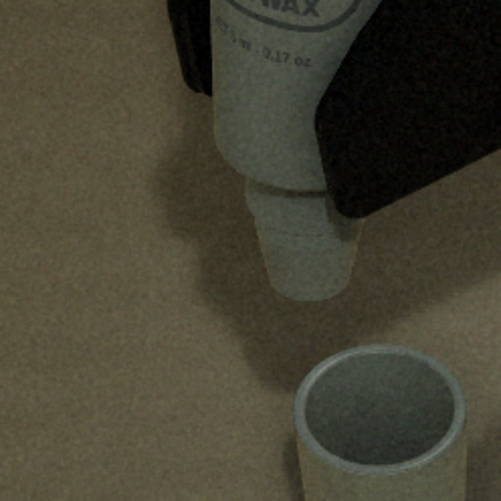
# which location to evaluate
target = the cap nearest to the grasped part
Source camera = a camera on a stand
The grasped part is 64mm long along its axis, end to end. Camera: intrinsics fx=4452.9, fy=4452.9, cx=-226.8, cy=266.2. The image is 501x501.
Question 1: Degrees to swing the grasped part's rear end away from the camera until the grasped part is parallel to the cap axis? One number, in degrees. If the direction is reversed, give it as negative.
-8

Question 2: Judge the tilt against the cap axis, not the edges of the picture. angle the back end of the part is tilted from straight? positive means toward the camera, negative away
-8°

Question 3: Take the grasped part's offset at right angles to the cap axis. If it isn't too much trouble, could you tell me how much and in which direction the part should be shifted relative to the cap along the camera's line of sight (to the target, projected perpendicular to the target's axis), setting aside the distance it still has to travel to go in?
2.1 mm toward the camera

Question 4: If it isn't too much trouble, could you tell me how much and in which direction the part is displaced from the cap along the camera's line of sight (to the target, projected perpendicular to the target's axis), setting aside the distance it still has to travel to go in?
2.1 mm away from the camera

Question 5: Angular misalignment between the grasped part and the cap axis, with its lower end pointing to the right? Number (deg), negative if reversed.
-4
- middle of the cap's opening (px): (379,408)
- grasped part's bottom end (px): (309,281)
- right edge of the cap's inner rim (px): (454,402)
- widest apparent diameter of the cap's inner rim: 149 px
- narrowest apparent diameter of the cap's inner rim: 111 px
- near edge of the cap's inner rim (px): (384,464)
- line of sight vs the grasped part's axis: 51°
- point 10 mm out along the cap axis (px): (373,331)
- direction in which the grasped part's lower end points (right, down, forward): [0.08, 0.78, 0.62]
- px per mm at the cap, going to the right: 11.6
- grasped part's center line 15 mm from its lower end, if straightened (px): (298,158)
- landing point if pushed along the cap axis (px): (319,394)
